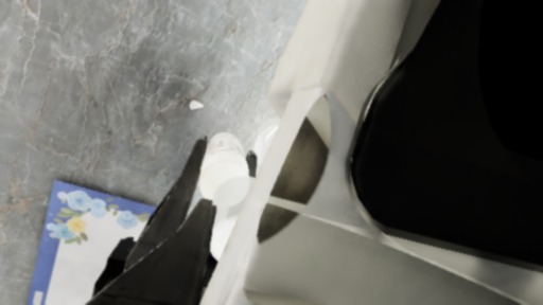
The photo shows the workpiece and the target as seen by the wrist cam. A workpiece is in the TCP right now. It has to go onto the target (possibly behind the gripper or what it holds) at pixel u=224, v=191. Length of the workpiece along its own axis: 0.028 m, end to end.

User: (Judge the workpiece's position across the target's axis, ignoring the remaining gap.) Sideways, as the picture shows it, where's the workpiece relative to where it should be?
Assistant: Too far right
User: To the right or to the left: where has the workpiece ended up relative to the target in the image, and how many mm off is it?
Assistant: To the right, 7.9 mm
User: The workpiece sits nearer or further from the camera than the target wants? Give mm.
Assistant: Further, 1.1 mm.
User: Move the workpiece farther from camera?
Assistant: No
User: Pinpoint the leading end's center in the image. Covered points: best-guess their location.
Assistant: (241, 200)
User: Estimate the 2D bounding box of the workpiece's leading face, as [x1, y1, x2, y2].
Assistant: [212, 175, 270, 224]
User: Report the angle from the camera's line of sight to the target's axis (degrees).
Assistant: 28.1 degrees
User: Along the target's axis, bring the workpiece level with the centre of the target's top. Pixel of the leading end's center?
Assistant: (241, 194)
